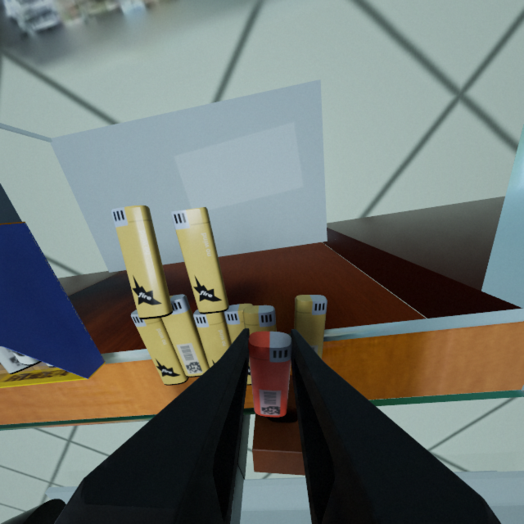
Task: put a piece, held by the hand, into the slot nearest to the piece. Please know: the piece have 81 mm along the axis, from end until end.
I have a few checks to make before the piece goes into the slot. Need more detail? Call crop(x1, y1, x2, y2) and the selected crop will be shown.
crop(180, 280, 350, 450)
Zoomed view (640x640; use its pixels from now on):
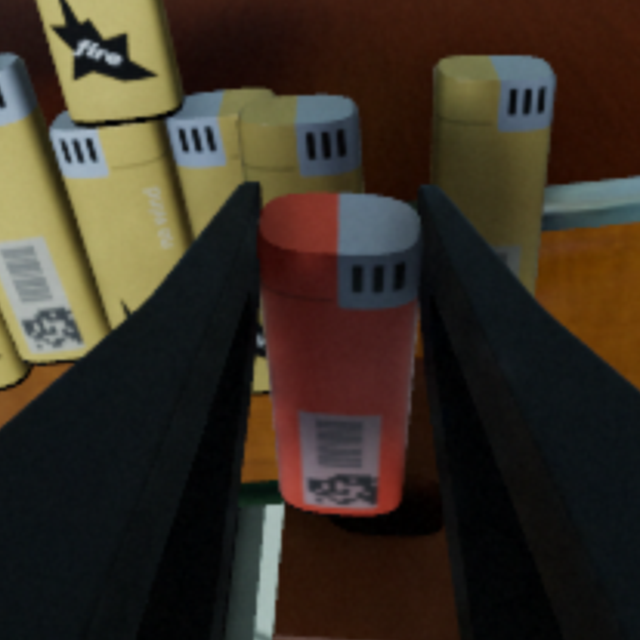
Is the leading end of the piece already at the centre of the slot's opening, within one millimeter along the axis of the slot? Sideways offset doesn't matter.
No
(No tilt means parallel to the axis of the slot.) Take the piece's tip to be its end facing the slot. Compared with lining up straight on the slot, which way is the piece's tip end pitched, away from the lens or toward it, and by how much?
Away from the lens, 10°
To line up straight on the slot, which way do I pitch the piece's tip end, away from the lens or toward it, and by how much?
Toward the lens, 10°
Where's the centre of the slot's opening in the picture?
[386, 502]
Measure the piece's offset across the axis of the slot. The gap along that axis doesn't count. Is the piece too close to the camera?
Yes.
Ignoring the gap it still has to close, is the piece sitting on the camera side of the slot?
Yes
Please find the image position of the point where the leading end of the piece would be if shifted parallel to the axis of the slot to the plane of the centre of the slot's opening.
[342, 517]
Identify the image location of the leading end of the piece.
[340, 484]
